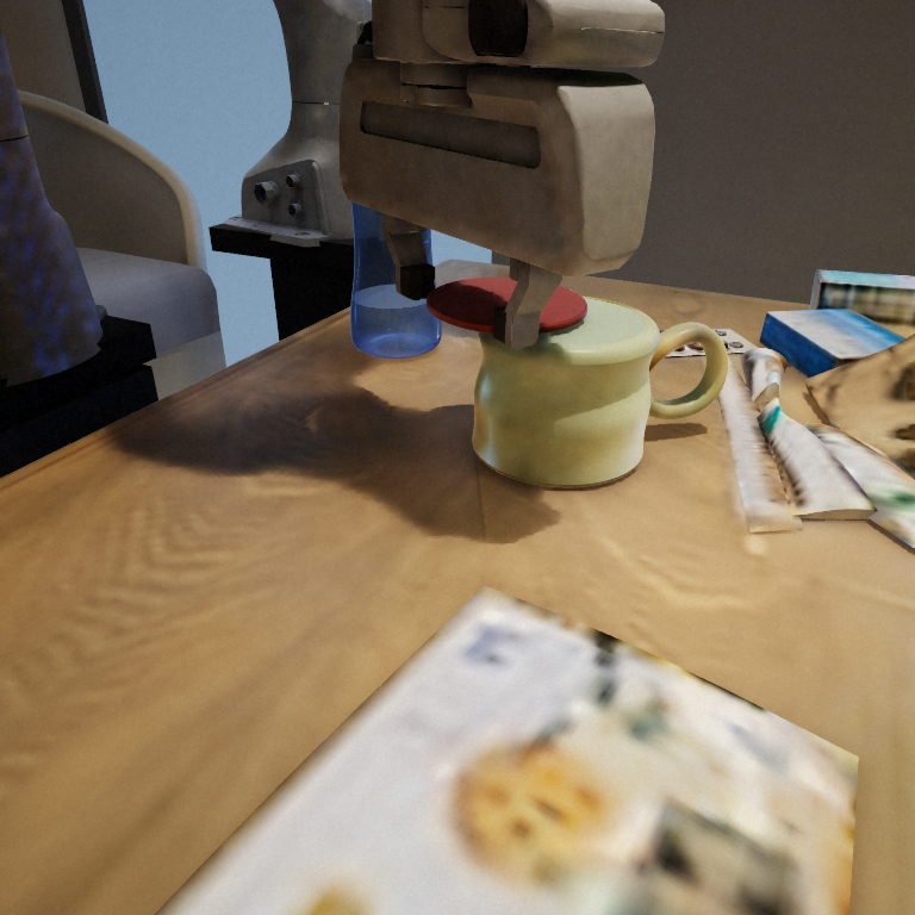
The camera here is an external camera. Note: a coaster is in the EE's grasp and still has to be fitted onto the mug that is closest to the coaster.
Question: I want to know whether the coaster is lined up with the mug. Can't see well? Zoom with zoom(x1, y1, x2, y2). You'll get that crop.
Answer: zoom(240, 60, 780, 600)
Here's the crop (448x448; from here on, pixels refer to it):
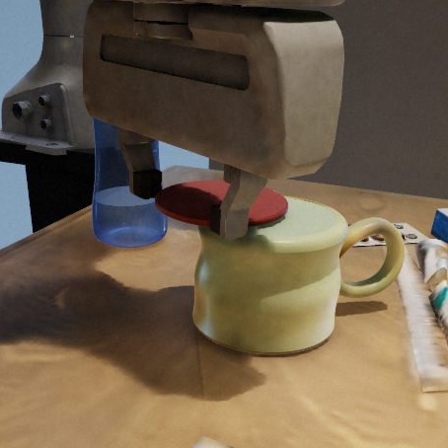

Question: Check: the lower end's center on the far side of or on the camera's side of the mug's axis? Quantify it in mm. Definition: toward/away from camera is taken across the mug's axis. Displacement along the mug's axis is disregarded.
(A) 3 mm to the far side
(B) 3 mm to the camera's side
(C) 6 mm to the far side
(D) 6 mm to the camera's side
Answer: C

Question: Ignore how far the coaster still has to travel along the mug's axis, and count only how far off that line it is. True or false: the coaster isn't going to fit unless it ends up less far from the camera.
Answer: True

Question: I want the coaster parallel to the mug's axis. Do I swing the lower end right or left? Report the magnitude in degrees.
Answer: 1 deg right

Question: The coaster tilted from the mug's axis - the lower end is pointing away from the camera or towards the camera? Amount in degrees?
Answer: 1 deg away

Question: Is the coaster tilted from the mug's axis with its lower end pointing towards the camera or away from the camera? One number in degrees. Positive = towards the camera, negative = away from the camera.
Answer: -1
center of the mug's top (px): (272, 214)
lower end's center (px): (221, 204)
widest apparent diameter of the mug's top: 142 px
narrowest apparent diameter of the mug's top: 45 px
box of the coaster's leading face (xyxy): [155, 185, 287, 227]
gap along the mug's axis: 3 mm
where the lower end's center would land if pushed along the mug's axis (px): (220, 209)
